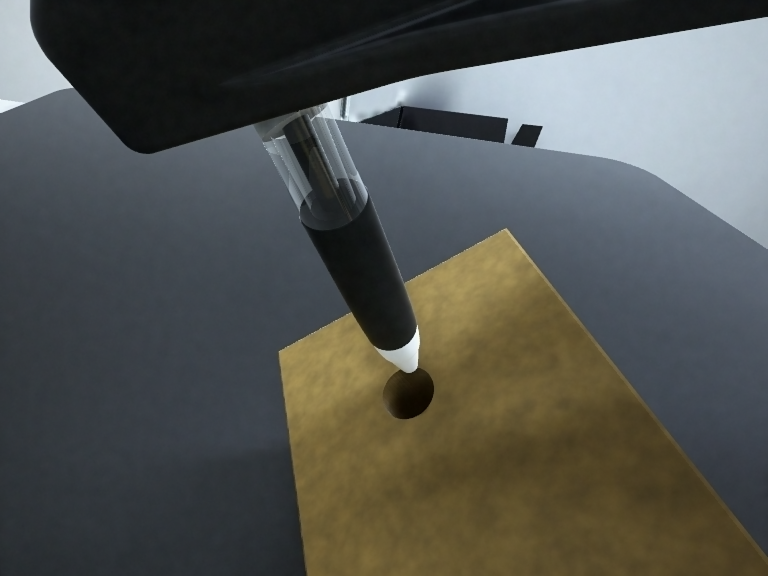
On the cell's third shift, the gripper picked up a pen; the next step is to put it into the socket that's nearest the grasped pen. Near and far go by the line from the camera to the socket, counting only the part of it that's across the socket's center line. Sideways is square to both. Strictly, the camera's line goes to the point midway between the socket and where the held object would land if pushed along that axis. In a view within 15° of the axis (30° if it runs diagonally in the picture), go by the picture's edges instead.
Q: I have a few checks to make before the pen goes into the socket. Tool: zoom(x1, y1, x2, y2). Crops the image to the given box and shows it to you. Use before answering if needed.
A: zoom(290, 300, 500, 510)
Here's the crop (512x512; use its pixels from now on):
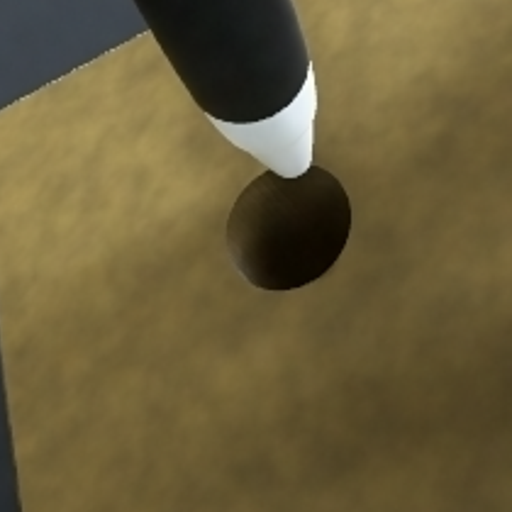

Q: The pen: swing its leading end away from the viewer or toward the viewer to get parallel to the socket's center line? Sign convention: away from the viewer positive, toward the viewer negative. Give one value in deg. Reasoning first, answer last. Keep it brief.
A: If it were straight, the pen would be seen about 35° from end-on
It's seen about 27° from end-on
Its back end leans 35 - 27 = 8° toward the viewer, so its leading end points away from the viewer
Answer: -8

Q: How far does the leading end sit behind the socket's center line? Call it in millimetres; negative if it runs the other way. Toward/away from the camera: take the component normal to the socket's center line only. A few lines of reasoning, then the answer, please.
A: Leading end at (291, 160), socket at (287, 224)
Gap along the axis ≈ 2.2 mm
Pushed straight in, it lands at (299, 169)
Its miss has a component of 31.6 px away from the viewer
Scale that way ≈ 8.77 px/mm
Offset = 31.6 / 8.77 = 3.6 mm
Answer: 3.6

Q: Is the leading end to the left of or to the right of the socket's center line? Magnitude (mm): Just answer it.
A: Right, 4.4 mm

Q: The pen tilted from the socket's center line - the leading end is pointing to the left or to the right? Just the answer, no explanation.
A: Left

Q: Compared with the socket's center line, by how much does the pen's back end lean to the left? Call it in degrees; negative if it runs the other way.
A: -6

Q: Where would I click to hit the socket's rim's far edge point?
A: (250, 182)

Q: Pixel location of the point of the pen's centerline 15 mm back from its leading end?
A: (257, 86)

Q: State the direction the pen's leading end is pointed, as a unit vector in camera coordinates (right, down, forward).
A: [0.24, 0.56, 0.79]

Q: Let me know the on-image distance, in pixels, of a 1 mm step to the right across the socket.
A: 10.5

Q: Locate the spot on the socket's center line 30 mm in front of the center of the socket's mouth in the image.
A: (139, 66)

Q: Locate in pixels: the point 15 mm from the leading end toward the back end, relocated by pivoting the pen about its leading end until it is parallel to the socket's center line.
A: (227, 83)

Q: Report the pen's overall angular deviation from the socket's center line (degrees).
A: 11°
